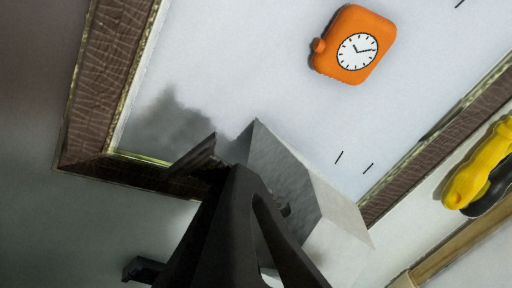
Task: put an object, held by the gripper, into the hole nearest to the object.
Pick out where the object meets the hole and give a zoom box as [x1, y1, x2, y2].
[190, 110, 340, 260]
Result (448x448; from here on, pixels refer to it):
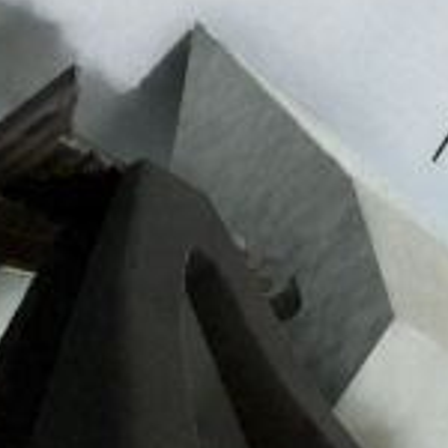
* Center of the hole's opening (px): (256, 319)
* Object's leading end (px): (257, 288)
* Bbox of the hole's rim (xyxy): [211, 273, 304, 364]
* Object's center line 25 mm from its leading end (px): (147, 227)
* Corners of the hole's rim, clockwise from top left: (211, 328), (295, 273), (304, 309), (217, 364)
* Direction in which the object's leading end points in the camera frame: [0.67, 0.46, 0.58]
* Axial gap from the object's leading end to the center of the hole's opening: 2.9 mm
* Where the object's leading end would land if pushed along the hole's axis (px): (268, 295)
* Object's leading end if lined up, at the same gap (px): (244, 312)
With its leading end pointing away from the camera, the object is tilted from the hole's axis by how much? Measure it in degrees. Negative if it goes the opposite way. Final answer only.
1.1
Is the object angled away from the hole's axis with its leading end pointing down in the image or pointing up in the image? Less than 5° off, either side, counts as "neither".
neither
